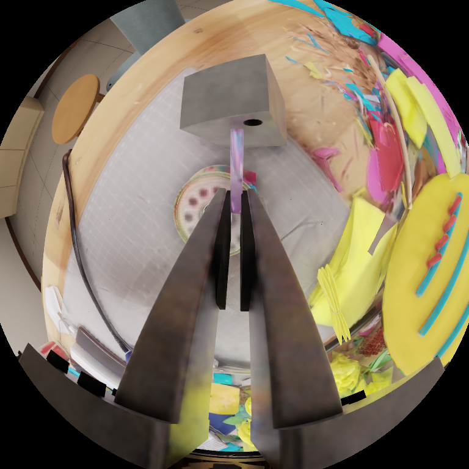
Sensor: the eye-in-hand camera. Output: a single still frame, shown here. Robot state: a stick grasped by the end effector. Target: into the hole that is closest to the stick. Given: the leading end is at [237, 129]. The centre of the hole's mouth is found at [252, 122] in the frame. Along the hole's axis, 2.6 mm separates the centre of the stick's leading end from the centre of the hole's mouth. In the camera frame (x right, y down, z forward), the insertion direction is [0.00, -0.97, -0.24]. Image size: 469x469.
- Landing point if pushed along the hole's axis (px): [237, 124]
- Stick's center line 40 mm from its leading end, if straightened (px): [236, 215]

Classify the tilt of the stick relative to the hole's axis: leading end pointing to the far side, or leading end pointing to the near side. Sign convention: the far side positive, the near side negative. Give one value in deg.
-14

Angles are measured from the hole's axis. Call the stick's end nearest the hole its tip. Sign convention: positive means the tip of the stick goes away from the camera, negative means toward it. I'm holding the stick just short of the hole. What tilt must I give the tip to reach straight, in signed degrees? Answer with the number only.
14

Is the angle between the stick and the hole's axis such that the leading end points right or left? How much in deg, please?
Right, 1°

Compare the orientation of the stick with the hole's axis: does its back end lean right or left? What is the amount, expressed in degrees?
Left, 1°
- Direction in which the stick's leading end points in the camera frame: [0.01, -0.88, -0.47]
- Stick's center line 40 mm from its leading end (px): [236, 210]

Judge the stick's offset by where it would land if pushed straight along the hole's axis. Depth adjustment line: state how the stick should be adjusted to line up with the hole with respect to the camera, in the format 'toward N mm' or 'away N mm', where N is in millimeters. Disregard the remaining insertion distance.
toward 1.9 mm

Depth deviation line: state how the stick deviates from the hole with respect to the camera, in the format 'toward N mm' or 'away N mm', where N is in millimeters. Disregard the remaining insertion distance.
away 1.9 mm
